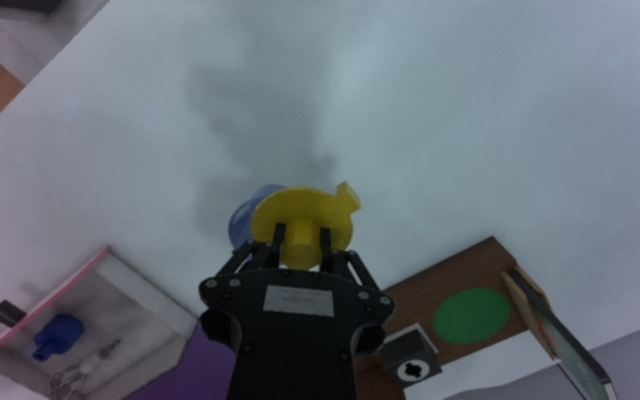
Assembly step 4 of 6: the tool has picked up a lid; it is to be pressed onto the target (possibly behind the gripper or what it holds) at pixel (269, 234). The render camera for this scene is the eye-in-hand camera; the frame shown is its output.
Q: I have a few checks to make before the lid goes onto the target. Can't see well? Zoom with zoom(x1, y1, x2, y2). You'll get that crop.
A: zoom(160, 90, 400, 330)
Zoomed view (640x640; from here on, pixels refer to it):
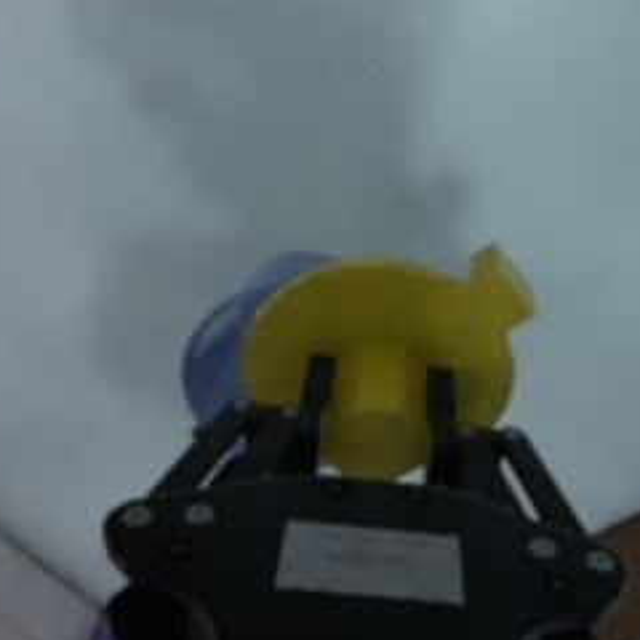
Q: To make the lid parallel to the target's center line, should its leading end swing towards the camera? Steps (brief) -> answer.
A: If it were straight, the lid would be seen about 30° from end-on
It's seen about 40° from end-on
Its back end leans 40 - 30 = 10° away from the camera, so its leading end points towards the camera
Final answer: No
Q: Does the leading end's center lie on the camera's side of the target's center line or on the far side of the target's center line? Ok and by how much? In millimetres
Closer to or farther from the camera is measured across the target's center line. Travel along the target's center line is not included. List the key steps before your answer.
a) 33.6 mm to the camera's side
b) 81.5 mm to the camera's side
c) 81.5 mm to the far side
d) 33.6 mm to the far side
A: Leading end at [381, 347], target at [290, 384]
Gap along the axis ≈ 28.5 mm
Pushed straight on, it lands at [384, 300]
Its miss has a component of 96.3 px towards the camera
Scale that way ≈ 2.87 px/mm
Offset = 96.3 / 2.87 = 33.6 mm
Final answer: a
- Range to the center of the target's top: 26.3 cm
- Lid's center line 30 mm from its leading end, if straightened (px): [378, 411]
